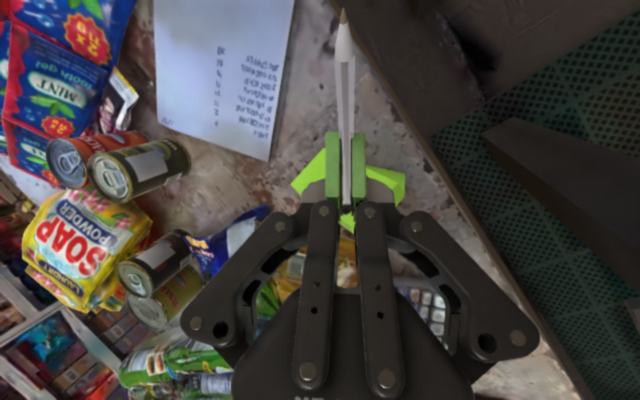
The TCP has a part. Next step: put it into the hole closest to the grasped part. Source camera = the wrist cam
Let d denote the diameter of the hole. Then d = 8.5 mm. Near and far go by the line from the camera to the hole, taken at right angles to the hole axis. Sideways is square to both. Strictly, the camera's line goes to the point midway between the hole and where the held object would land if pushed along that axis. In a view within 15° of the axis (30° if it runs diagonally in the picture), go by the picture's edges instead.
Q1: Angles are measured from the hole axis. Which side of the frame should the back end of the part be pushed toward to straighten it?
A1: Left
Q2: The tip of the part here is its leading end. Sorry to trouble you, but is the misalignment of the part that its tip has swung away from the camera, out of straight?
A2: Yes
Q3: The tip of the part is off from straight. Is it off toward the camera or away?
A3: away
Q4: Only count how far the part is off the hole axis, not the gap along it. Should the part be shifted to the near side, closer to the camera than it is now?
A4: Yes
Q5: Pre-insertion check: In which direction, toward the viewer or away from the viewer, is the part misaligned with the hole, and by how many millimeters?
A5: Away from the viewer, 4.5 mm
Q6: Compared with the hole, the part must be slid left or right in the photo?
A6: Left
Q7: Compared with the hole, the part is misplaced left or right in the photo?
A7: Right
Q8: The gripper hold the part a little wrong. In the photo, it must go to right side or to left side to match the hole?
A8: Left side
